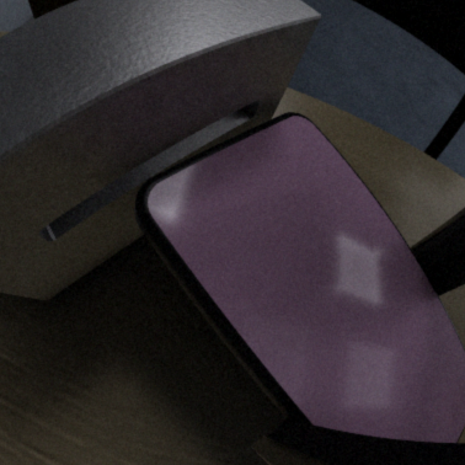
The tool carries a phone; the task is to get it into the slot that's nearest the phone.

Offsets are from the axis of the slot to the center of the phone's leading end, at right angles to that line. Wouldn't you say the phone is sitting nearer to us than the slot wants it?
No
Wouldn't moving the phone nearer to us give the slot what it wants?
Yes
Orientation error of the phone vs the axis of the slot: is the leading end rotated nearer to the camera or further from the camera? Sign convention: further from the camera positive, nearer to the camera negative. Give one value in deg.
-1.0
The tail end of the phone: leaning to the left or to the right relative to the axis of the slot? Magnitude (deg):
0.8° left
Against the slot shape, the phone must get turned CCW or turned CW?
CCW
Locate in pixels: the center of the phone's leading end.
[226, 143]
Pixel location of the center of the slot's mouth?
[160, 162]
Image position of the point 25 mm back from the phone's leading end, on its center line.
[278, 205]
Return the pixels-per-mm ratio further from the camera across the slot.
1.6
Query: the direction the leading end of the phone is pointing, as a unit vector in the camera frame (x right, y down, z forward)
[-0.60, -0.78, 0.19]
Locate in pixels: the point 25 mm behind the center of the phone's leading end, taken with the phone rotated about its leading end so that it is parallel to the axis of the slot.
[279, 205]
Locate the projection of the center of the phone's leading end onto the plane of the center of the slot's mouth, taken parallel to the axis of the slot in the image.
[218, 134]
